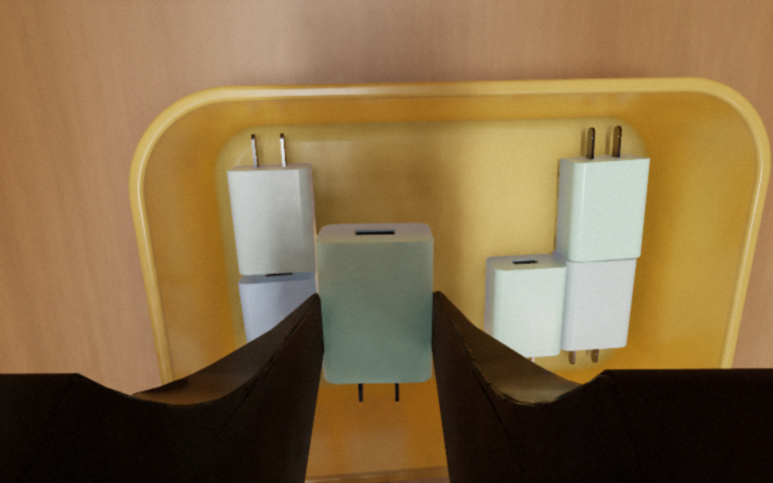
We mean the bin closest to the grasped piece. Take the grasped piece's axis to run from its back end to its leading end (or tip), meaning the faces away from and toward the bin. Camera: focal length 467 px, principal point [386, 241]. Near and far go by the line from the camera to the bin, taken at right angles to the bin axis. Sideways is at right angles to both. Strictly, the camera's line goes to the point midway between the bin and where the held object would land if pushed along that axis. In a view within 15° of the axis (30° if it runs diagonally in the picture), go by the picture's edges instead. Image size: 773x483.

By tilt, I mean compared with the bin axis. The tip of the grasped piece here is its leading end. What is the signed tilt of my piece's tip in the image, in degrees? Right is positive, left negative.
5°
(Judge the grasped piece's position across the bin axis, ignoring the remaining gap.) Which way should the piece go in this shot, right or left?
It should go right.
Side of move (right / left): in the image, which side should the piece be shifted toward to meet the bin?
Right
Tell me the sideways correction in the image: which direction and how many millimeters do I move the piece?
Right, 27 mm
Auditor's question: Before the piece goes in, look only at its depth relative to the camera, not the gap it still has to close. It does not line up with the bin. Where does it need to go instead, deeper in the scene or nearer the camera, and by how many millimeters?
Deeper in the scene, 23 mm
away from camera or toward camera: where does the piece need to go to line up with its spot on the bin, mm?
away from camera, 23 mm
